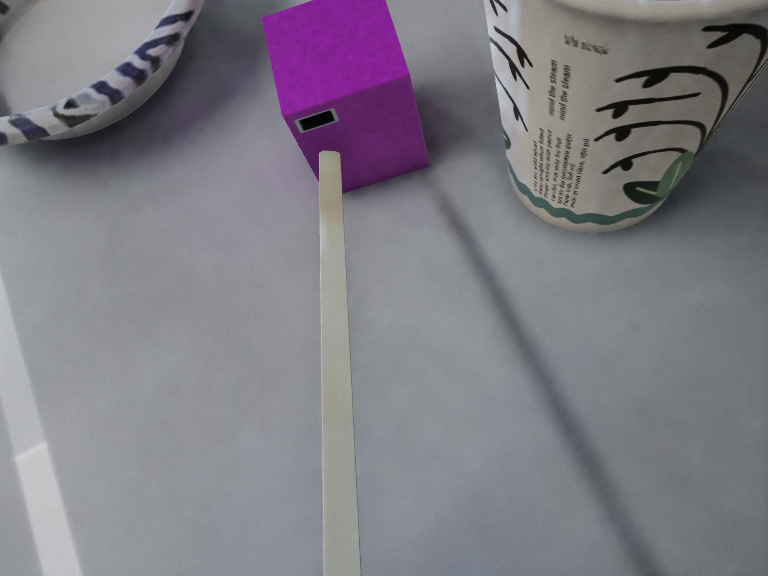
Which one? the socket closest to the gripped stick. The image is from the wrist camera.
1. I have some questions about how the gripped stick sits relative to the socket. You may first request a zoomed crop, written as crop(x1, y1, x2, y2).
crop(280, 80, 410, 210)
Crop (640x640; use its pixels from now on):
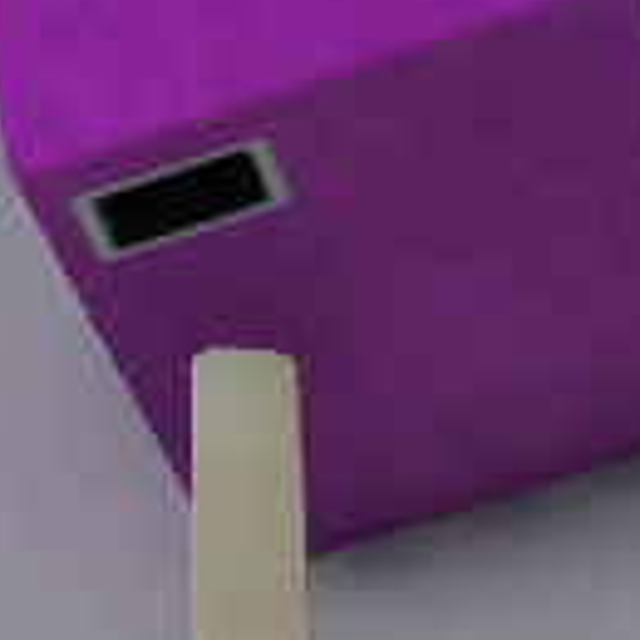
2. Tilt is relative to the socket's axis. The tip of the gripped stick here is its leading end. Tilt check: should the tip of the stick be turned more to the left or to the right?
left
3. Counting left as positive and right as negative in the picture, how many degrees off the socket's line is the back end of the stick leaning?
7°
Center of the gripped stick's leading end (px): x=244, y=356
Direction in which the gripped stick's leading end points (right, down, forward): [-0.08, -0.75, 0.66]
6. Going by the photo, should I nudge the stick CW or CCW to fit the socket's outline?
Nudge it 19° CCW.
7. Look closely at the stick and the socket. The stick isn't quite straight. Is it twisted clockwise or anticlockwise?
clockwise
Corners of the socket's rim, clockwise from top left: x=89, y=199, x=249, y=147, x=272, y=201, x=116, y=251
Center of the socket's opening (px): x=181, y=200
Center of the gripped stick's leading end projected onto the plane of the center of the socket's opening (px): x=208, y=206
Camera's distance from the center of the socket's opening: 20.5 cm
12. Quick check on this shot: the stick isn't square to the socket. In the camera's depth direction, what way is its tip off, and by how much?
Away from the camera, 18°
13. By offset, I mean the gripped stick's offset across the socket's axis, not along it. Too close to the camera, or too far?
Too far.
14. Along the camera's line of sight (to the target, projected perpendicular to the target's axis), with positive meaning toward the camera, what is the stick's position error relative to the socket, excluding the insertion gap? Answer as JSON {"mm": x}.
{"mm": -1.2}
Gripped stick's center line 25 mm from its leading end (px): x=251, y=613
